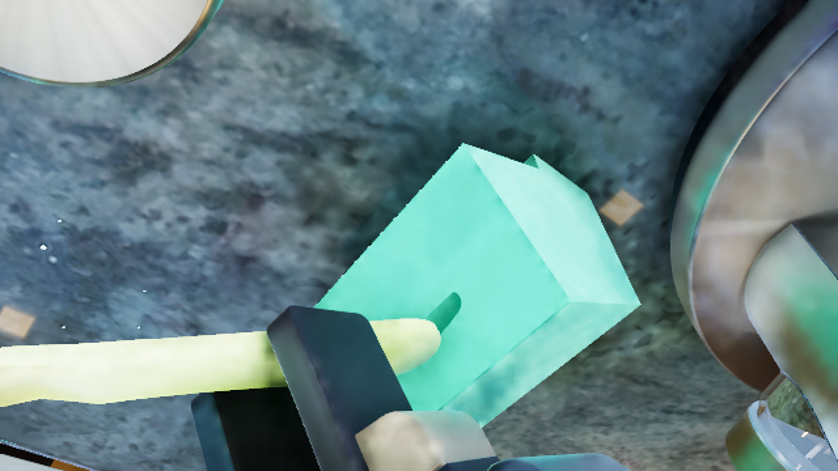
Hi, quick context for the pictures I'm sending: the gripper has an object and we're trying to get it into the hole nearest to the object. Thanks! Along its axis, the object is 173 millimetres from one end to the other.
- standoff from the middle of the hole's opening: 2.9 mm
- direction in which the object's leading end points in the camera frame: [0.60, 0.08, 0.79]
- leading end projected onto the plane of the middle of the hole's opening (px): [434, 349]
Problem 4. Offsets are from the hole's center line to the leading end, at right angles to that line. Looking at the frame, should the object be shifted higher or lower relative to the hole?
Higher
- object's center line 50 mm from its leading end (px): [272, 364]
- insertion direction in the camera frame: [0.66, 0.10, 0.75]
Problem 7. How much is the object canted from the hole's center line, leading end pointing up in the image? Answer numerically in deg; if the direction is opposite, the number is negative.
1.4
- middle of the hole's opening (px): [432, 326]
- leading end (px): [427, 349]
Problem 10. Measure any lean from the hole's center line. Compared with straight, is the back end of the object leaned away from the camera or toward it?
Toward the camera
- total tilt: 4.2°
